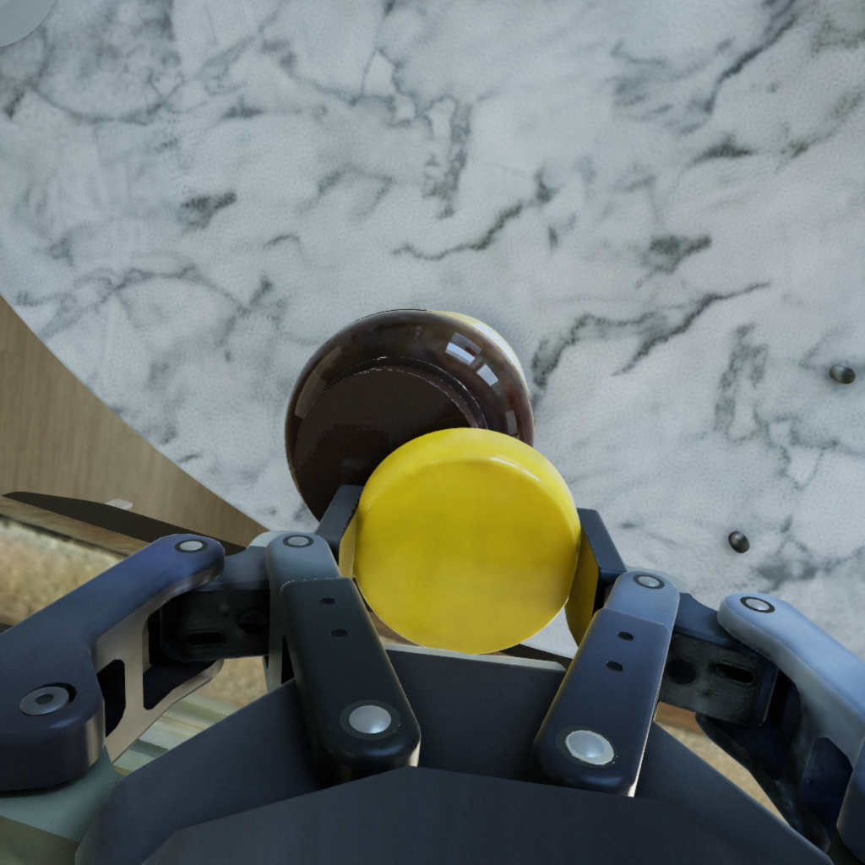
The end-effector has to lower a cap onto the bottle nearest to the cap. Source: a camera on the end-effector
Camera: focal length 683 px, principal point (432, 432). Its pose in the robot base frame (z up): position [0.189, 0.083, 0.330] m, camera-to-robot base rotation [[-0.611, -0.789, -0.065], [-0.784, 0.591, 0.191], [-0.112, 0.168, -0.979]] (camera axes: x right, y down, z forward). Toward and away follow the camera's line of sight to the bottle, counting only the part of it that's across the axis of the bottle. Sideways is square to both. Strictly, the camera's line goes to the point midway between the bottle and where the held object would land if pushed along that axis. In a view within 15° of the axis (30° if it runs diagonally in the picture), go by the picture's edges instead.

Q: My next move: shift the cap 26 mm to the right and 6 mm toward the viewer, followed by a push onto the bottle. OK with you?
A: Not yet. That move goes the wrong way. Tilt the cap's tail end 6.8 deg to the left and 7.7 deg toward the viewer, pivoting on its leading end. Shift the cap 26 mm to the left and 6 mm toward the viewer. Then slide it straight on.
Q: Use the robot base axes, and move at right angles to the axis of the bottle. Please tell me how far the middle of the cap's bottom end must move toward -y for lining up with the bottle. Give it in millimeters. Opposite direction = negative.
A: -7
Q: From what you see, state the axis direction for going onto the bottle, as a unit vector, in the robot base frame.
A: [0.00, 0.00, -1.00]
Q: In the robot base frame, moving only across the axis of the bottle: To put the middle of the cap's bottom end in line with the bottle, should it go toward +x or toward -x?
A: +x
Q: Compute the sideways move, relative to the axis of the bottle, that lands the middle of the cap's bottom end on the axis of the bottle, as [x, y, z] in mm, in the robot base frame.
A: [25.8, 7.1, 0.0]
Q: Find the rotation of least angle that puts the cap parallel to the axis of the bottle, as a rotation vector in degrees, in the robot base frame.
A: [4, 10, 0]
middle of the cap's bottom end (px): (465, 532)
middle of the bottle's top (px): (385, 464)
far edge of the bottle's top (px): (348, 545)
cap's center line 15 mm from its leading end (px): (464, 562)
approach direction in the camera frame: [0.11, -0.17, 0.98]
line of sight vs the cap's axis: 27.8 deg
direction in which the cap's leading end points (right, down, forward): [0.06, -0.33, 0.94]
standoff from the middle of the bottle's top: 5 mm
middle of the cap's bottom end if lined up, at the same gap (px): (381, 468)
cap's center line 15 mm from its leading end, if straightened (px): (461, 552)
